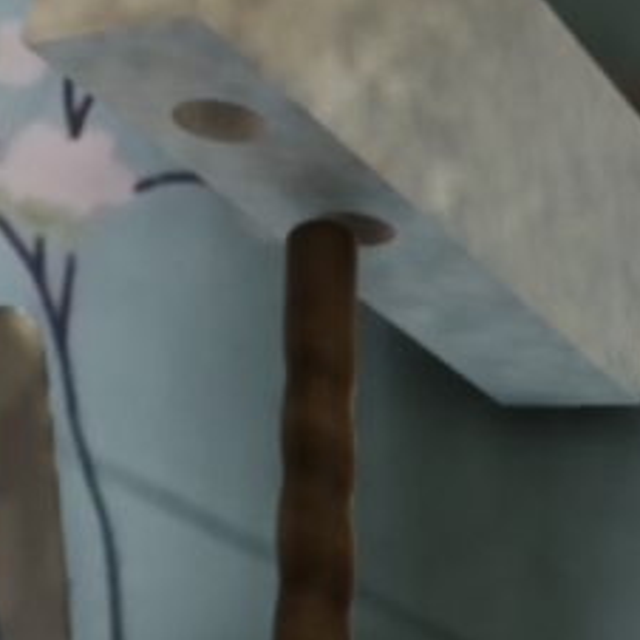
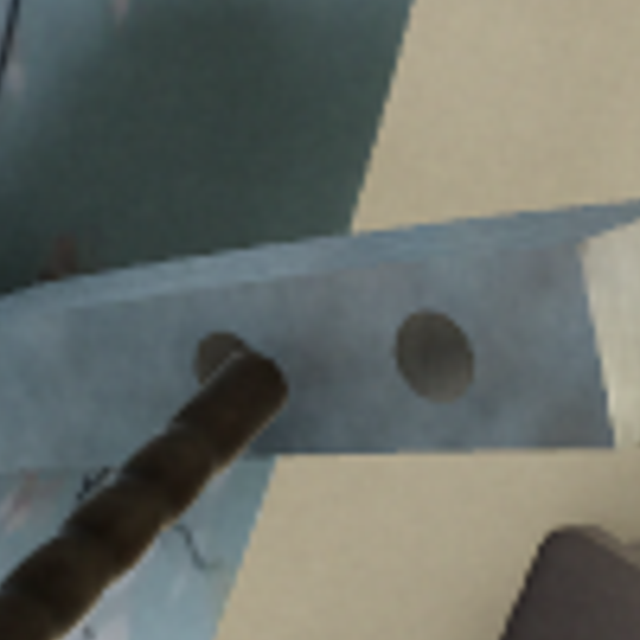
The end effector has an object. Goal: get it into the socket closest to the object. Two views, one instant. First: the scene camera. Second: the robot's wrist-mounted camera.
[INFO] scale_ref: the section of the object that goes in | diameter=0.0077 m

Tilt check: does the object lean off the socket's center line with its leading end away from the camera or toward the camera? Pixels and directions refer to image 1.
away
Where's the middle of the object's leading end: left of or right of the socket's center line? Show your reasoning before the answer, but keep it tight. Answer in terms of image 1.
Leading end at [321, 235], socket at [352, 229]
Gap along the axis ≈ 3.6 mm
Pushed straight in, it lands at [326, 204]
Its miss has a component of 29.6 px left
Scale that way ≈ 9.29 px/mm
Offset = 29.6 / 9.29 = 3.2 mm
=> left
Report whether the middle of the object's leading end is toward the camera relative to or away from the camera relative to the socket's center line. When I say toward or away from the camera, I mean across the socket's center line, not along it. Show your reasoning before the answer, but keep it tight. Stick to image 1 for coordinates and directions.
Image 1: leading end at [321, 235], socket at [352, 229]
Image 2: leading end at [259, 380], socket at [228, 373]
Let g be the gap along the axis, d the offset away from image 1's camera, and s the offset to the right in image 1
s ≈ -3.2 mm
In image 1 it looks 1.1 mm out along the axis: 0.93 g + 0.37 d = 1.1
In image 2 it looks 1.9 mm across the axis (down is positive): -0.69 d + 0.72 s = 1.9
Solving: g = 3.6 mm, d = -6.1 mm
=> toward
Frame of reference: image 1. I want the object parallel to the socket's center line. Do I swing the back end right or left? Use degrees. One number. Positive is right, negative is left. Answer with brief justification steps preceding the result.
Leading end at [321, 235]
30 mm back along its center line: [315, 495]
If it were straight, that would be at [281, 512]
The difference has a component of 31.3 px right
At about 10.3 px/mm, that's 31.3 / 10.3 = 3.0 mm
Its back end leans asin(3.0 / 30) = 6° that way, so its leading end points left
=> -6
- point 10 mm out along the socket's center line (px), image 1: [340, 314]
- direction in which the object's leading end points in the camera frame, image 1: [0.09, -0.82, 0.56]
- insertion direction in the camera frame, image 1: [0.18, -0.91, 0.37]
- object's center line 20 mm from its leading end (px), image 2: [179, 462]
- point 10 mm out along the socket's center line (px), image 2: [175, 394]
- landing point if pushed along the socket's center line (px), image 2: [277, 373]
